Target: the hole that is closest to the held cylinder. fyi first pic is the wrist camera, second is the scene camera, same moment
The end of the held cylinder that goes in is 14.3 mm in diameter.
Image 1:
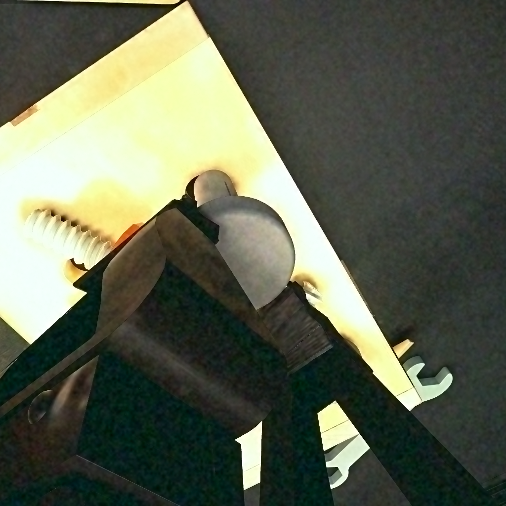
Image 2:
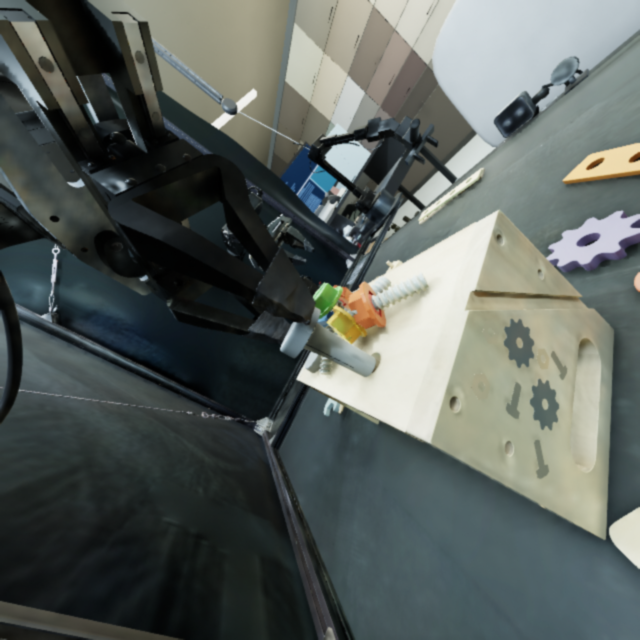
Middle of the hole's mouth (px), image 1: (207, 195)
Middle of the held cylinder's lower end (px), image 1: (213, 187)
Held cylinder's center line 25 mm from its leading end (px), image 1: (222, 218)
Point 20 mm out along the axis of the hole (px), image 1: (209, 217)
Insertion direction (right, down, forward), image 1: [-0.11, -0.47, 0.88]
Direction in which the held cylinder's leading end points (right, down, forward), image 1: [-0.18, -0.49, 0.85]
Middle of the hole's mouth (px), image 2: (371, 363)
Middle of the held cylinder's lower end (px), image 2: (369, 367)
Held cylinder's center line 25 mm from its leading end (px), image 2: (335, 349)
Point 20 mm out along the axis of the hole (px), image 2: (347, 347)
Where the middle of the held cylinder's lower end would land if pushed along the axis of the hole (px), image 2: (371, 368)
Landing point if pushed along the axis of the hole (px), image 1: (213, 186)

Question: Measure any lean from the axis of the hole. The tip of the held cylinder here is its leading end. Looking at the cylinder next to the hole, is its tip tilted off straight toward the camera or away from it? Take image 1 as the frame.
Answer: Its tip is tilted off toward the camera.

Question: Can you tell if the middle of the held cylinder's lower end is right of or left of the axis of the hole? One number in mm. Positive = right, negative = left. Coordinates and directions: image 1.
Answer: 2

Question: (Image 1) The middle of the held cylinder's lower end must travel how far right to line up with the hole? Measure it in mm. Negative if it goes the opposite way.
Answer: -2

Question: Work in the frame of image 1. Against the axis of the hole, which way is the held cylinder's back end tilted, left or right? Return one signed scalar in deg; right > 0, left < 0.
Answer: 4

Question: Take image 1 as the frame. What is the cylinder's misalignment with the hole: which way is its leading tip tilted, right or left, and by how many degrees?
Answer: Left, 4 degrees

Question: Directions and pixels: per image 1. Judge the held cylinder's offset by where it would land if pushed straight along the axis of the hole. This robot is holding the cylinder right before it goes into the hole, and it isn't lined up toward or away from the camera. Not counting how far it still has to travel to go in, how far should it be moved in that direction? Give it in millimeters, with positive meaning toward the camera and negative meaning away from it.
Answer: -3 mm
